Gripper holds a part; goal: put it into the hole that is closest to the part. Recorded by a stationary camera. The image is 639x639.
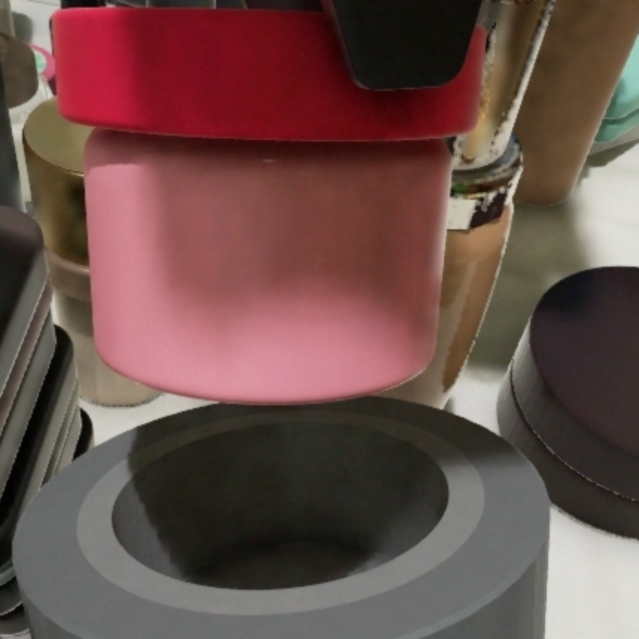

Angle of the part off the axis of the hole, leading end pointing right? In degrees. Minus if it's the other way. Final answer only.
-6

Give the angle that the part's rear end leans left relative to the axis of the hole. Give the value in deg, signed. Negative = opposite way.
-6

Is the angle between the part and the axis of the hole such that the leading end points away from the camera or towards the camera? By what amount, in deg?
1 deg towards

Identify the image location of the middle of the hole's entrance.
(280, 491)

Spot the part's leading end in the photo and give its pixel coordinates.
(266, 345)

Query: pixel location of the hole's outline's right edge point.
(445, 475)

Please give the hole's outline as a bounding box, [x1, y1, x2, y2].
[112, 421, 449, 590]

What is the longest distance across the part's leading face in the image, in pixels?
338

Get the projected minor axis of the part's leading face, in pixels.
106

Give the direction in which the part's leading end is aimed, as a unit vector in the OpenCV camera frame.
[-0.03, 0.92, 0.38]

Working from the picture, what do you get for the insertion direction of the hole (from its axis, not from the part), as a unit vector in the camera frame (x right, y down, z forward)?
[0.07, 0.91, 0.40]

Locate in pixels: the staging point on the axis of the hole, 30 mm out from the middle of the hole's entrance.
(262, 310)

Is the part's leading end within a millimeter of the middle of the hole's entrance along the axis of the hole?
No

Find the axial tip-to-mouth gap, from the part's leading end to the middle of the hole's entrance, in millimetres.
24.8

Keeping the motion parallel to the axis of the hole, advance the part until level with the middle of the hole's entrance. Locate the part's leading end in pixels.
(280, 493)

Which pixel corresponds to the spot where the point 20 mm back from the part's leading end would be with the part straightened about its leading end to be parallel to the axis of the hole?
(253, 209)
